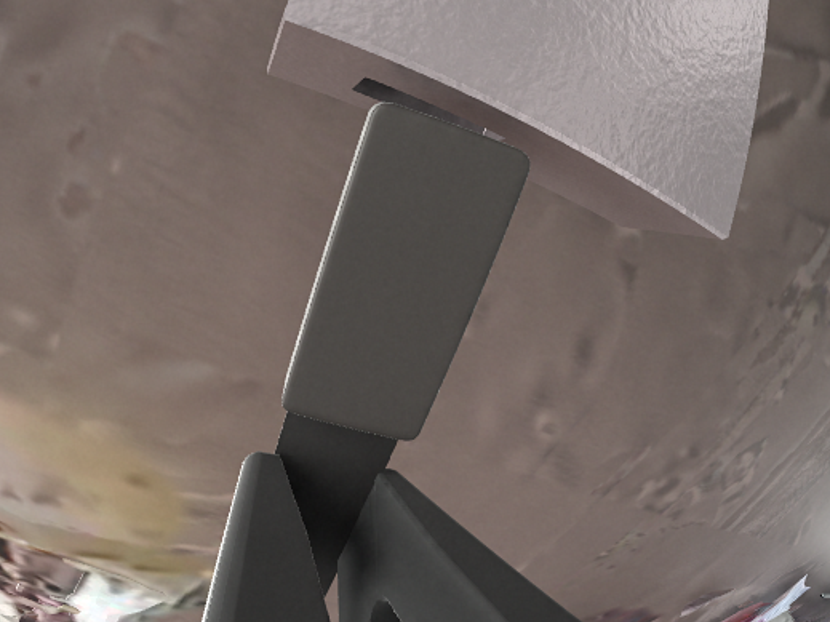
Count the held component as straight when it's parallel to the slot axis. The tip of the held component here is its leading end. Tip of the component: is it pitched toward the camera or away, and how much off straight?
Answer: Toward, 15°

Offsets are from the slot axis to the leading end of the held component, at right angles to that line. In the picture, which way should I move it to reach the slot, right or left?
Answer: left

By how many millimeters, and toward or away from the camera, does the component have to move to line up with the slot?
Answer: 7.0 mm away from the camera.

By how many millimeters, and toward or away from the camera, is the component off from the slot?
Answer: 7.0 mm toward the camera.

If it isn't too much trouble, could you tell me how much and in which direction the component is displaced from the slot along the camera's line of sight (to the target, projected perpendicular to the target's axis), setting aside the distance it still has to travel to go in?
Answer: 7.0 mm toward the camera
